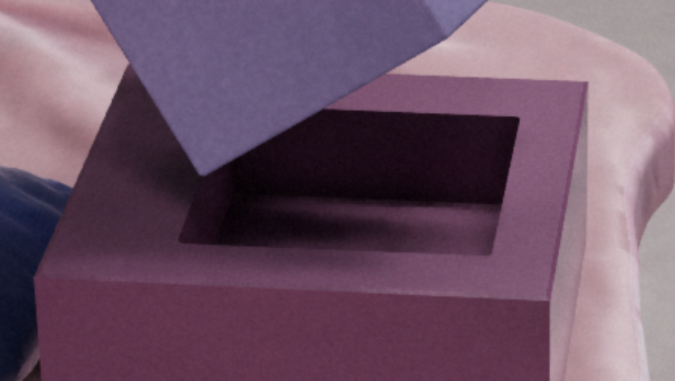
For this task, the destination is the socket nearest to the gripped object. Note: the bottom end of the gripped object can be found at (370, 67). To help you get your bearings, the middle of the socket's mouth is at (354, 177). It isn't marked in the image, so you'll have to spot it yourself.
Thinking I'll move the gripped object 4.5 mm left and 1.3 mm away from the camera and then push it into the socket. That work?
No. Swing the gripped object's top 29.9° right and 20.1° toward the camera, pivoting on its bottom. Twist it 7.8° counterclockwise, as seen from its top. Then make that move, and guide it straight in.
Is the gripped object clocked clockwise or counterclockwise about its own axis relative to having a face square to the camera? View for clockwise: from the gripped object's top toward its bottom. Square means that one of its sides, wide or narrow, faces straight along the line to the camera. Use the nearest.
clockwise
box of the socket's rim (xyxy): [176, 105, 520, 257]
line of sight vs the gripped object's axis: 85.5°
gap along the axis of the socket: 29.3 mm
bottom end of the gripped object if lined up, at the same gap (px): (351, 65)
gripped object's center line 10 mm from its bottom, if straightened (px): (370, 28)
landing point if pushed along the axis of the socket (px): (373, 180)
